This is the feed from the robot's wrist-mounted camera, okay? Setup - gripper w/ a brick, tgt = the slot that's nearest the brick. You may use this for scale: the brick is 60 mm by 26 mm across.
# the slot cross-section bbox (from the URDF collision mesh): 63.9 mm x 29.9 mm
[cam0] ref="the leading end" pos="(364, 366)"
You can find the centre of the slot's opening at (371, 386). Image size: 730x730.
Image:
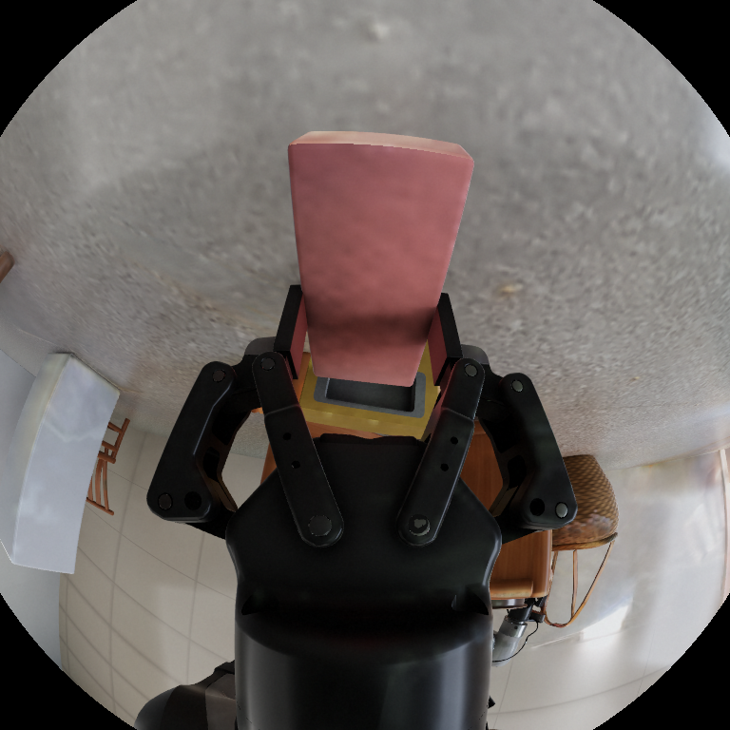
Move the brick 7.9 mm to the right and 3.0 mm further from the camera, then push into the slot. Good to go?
Not yet. Tilt the brick's back end 5 deg to the right and 6 deg nearer to the camera, pivoting on its leading end. Then make that move, and push it straight in.
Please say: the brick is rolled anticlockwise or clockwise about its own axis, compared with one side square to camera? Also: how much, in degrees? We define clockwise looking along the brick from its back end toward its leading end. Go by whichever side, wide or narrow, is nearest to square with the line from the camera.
2 deg clockwise
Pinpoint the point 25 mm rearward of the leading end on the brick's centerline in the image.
(366, 339)
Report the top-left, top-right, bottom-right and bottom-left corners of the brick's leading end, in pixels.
(321, 345), (412, 355), (411, 388), (313, 377)
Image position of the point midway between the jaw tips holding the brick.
(369, 296)
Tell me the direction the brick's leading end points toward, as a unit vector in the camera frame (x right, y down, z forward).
[-0.05, 0.59, 0.80]
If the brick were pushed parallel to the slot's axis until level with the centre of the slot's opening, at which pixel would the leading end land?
(360, 387)
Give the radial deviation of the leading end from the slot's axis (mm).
8.4
